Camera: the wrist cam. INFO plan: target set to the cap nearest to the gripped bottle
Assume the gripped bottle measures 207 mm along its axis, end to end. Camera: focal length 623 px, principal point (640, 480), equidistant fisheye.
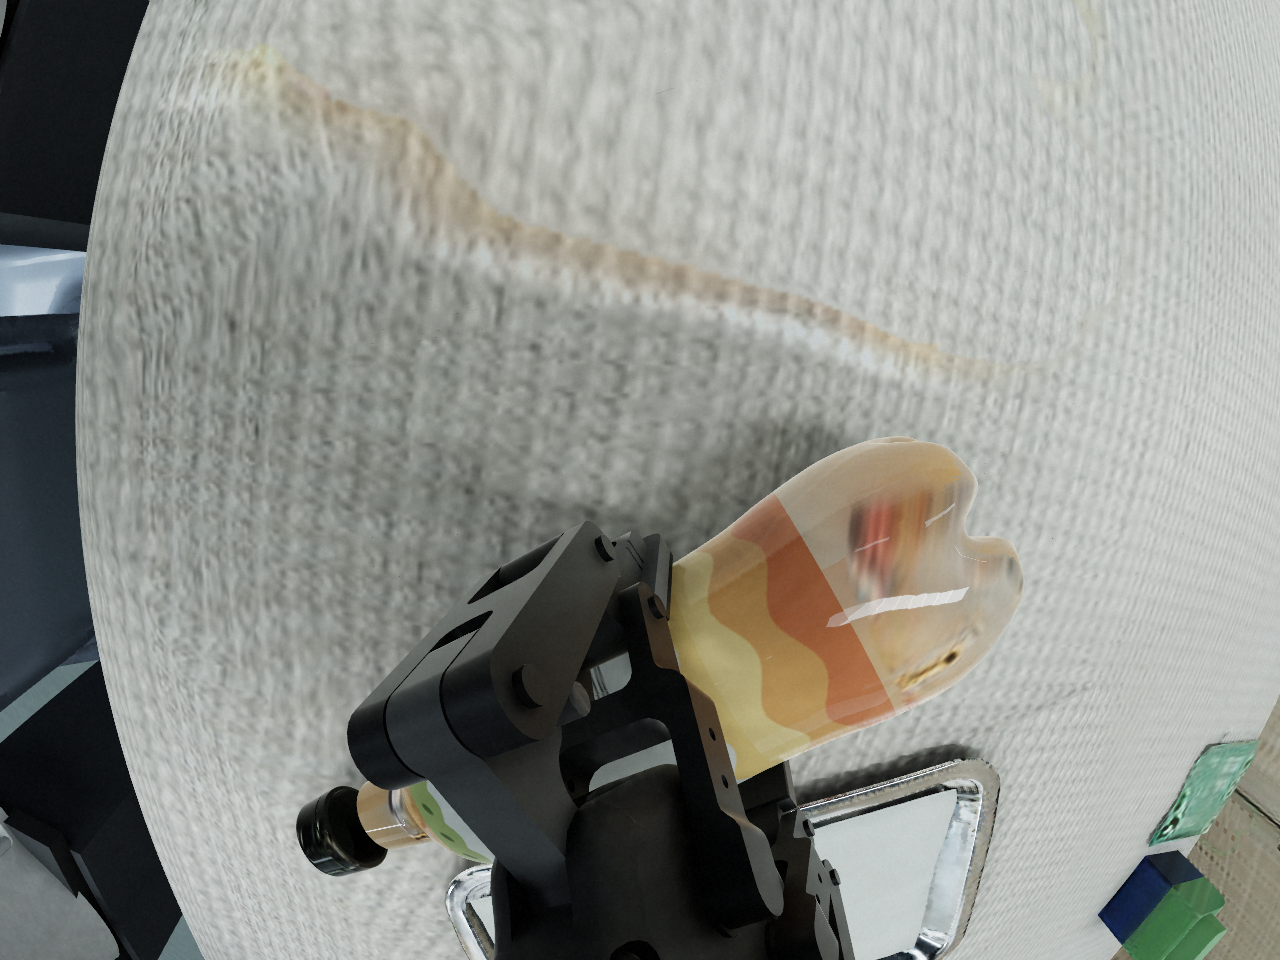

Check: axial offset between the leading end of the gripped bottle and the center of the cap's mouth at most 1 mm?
No

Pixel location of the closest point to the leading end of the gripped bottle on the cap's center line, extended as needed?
(382, 815)

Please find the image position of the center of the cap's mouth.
(357, 826)

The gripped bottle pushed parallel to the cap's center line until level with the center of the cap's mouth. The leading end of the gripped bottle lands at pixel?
(361, 824)

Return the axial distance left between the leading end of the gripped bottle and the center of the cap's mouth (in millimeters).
12.6 mm

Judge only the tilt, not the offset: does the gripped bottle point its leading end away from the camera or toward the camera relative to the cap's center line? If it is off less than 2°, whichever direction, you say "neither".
Away

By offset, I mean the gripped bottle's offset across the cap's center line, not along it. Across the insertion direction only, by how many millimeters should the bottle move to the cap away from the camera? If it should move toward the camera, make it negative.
-1.9 mm

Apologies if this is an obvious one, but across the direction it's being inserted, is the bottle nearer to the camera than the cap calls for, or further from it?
further

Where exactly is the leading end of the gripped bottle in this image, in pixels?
(385, 814)

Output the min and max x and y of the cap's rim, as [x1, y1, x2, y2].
[327, 789, 386, 863]

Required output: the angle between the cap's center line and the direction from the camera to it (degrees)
49°
